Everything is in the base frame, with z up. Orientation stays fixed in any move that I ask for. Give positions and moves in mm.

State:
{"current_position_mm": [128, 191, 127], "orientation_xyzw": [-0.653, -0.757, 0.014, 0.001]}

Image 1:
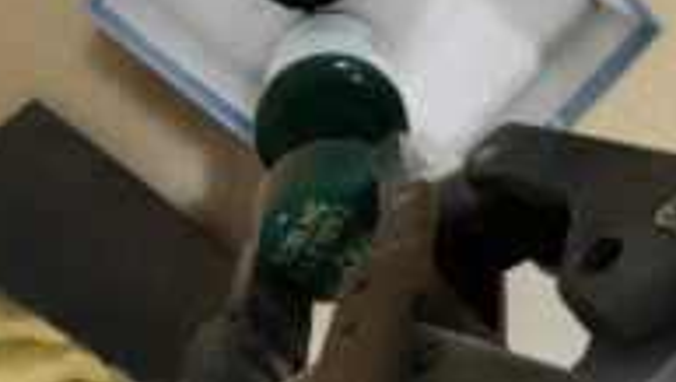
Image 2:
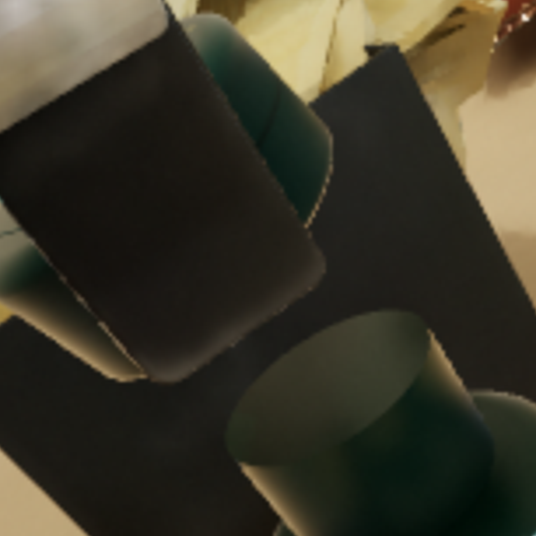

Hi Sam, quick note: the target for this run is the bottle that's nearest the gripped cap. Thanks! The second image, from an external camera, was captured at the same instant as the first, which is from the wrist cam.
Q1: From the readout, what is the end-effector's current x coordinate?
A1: 128

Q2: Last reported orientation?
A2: [-0.653, -0.757, 0.014, 0.001]

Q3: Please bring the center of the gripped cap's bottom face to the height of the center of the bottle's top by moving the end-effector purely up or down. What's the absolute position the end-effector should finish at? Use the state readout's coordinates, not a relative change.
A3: [128, 191, 105]

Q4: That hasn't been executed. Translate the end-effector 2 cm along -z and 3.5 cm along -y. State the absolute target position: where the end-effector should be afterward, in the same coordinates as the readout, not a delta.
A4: [128, 156, 107]
